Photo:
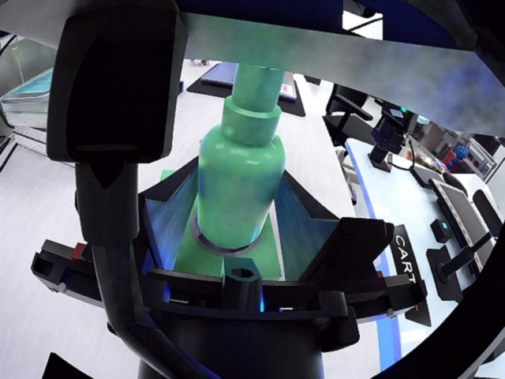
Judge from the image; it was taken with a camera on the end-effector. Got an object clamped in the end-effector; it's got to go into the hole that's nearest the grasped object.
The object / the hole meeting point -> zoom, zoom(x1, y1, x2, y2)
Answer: zoom(90, 40, 350, 300)
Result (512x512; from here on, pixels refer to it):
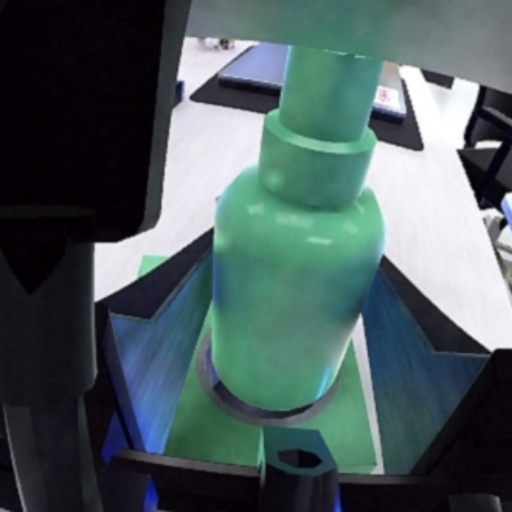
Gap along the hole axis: 2.5 mm
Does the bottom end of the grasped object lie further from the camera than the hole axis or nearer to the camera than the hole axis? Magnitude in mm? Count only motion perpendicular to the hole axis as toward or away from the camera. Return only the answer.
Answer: Further, 0.6 mm
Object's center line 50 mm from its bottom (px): x=294, y=256
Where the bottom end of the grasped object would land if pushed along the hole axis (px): x=274, y=362
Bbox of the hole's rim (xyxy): [205, 314, 331, 418]
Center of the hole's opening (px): x=268, y=362
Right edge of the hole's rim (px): x=331, y=374
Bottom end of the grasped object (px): x=275, y=358
